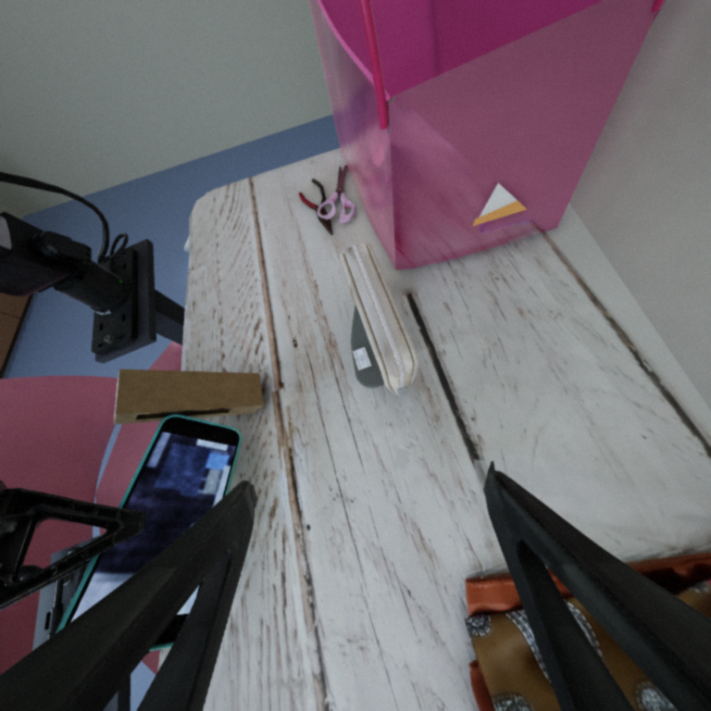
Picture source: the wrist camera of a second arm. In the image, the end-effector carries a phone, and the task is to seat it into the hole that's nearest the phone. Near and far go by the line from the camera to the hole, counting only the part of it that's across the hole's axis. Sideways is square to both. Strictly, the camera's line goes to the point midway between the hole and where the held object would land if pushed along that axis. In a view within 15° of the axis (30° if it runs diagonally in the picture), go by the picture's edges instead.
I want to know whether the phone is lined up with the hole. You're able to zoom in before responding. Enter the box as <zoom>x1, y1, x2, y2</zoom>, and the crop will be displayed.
<zoom>100, 380, 300, 580</zoom>
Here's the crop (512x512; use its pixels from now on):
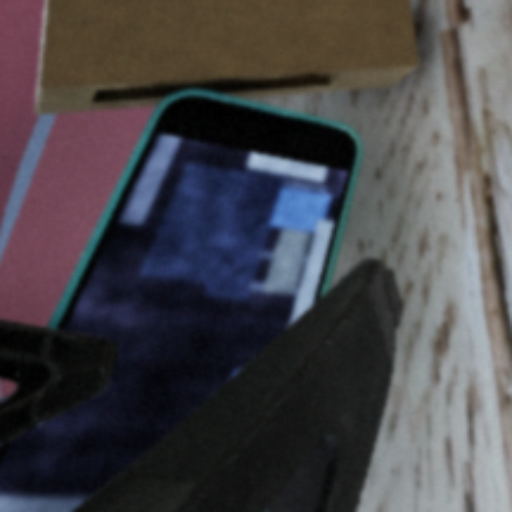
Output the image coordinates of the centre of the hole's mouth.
[228, 87]
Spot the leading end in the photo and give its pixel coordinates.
[273, 111]
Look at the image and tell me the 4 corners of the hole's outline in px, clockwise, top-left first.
[96, 90], [341, 74], [330, 85], [91, 102]
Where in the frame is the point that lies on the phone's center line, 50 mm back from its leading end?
[227, 236]
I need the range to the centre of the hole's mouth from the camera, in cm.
32.1 cm
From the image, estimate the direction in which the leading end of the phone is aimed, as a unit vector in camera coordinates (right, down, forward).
[-0.05, -0.75, 0.66]
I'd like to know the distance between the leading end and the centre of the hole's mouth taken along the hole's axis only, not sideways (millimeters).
11.0 mm
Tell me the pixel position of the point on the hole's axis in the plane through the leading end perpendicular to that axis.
[228, 113]
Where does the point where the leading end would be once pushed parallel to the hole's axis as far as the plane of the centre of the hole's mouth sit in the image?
[271, 85]
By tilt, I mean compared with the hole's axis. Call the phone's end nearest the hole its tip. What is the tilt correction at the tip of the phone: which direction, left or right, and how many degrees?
Left, 19°
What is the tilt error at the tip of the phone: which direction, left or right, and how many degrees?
Right, 19°
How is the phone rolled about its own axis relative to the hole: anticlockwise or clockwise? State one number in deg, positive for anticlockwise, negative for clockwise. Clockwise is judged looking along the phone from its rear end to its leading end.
+1
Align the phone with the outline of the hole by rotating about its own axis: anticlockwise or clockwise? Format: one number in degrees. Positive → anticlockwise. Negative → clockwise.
-1
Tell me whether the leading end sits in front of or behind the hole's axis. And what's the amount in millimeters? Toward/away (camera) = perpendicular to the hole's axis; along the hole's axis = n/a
Unclear from this view: somewhere between 0.0 mm and 14.0 mm behind. A closer look or another angle would help.
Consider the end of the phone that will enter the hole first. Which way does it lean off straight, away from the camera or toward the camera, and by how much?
Away from the camera, 11°
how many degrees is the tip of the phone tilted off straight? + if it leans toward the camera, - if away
-11°
